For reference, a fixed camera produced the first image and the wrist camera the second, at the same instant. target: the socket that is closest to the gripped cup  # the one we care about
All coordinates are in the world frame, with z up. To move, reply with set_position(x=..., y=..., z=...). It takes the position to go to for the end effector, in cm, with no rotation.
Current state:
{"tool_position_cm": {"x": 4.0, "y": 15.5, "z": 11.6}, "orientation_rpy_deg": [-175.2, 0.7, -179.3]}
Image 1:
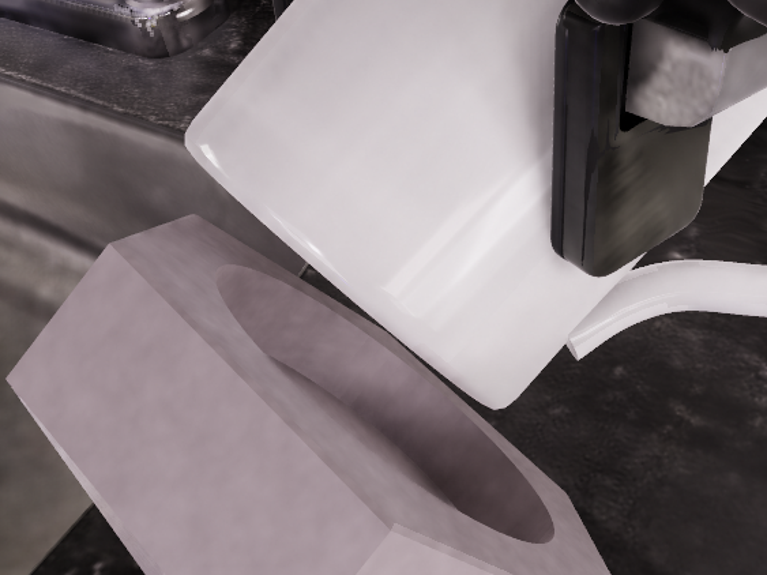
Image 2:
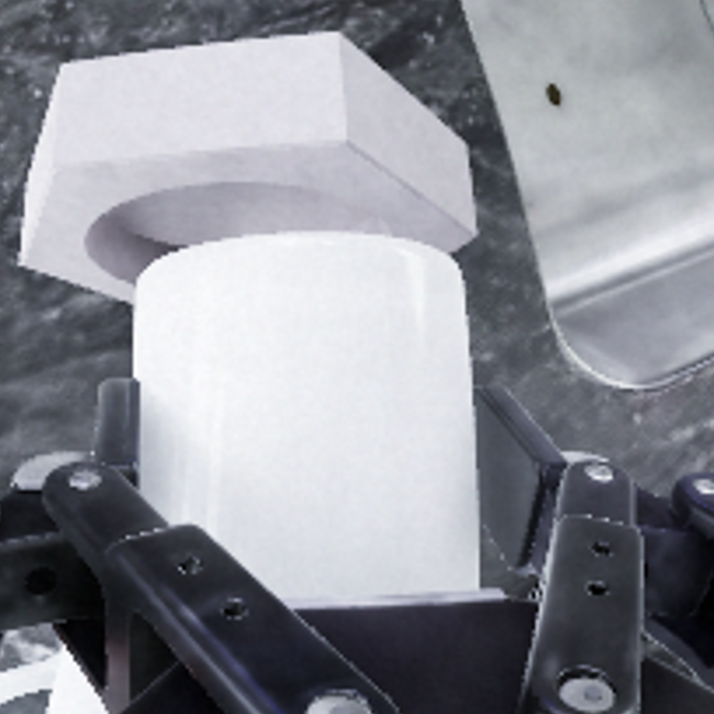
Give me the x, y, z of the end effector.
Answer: {"x": 4.0, "y": 15.5, "z": 11.6}
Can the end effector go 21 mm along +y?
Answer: set_position(x=4.0, y=17.6, z=11.6)
